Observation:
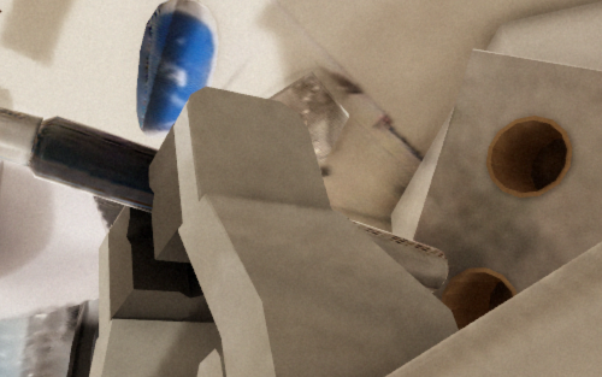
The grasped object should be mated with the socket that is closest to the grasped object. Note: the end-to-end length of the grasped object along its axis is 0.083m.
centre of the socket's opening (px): (478, 308)
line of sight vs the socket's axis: 26.6°
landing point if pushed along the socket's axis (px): (455, 273)

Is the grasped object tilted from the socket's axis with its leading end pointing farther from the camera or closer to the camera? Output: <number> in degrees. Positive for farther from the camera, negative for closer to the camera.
-22.1

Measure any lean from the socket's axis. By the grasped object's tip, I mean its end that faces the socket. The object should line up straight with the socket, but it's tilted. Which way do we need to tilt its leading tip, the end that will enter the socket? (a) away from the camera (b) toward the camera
a

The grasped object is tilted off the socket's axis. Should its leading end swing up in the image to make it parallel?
yes

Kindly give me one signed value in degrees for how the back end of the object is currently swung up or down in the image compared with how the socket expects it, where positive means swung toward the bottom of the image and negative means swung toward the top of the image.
-13.5°

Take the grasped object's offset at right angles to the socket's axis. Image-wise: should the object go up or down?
Down

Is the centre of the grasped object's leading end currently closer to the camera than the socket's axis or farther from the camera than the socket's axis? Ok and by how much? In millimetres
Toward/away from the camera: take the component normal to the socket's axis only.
farther, 3.7 mm

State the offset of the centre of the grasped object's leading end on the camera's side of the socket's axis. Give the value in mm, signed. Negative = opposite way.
-3.7
